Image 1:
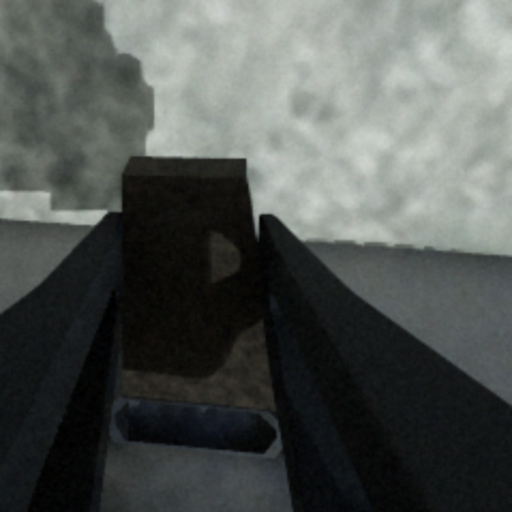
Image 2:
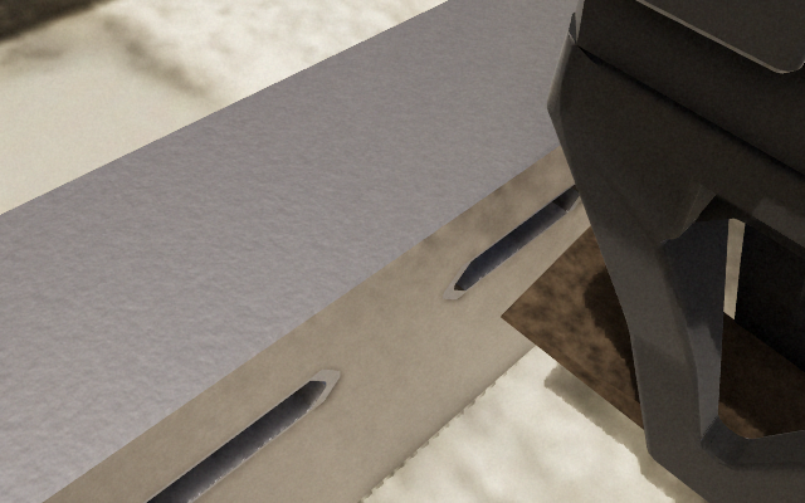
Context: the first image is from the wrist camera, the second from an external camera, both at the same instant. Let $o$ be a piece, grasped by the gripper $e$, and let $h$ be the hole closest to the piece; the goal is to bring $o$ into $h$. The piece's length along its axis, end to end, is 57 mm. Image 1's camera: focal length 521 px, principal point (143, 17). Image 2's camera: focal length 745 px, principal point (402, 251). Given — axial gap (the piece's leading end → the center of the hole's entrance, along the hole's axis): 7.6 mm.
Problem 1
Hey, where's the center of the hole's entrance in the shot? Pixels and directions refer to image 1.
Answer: (194, 426)
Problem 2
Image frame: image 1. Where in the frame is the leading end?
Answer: (198, 401)
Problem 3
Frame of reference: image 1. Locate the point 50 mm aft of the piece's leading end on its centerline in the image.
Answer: (189, 194)
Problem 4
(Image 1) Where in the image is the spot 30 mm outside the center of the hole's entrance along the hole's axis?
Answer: (203, 331)
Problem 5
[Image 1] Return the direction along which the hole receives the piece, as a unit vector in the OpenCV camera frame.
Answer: [-0.02, 0.93, 0.36]
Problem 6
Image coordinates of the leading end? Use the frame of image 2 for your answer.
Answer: (552, 262)
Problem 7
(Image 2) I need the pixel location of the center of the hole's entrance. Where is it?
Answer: (522, 235)
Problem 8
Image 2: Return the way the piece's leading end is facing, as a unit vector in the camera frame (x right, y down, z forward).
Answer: [-0.74, -0.62, 0.26]
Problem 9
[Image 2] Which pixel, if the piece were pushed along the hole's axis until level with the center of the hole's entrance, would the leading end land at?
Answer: (520, 239)
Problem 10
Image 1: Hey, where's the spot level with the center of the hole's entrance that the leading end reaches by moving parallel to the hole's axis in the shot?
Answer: (196, 423)
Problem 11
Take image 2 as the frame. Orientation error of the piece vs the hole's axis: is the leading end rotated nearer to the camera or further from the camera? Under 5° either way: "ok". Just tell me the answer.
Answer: Nearer
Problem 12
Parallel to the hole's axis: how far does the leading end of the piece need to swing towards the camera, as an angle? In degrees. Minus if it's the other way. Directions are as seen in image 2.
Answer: -11
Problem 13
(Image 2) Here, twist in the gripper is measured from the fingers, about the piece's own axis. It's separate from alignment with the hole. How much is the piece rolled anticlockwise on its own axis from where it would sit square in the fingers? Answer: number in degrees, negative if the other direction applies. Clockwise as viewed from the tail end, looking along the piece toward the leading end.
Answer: -6
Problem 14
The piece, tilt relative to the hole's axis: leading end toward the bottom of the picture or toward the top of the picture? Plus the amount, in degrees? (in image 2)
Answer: Up, 2°
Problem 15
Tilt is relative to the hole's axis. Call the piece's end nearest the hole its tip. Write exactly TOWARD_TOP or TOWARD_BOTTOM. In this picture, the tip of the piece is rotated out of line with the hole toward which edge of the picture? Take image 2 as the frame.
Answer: TOWARD_TOP
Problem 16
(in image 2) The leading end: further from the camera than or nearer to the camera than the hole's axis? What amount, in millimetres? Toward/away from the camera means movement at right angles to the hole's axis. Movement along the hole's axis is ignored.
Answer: 0 mm
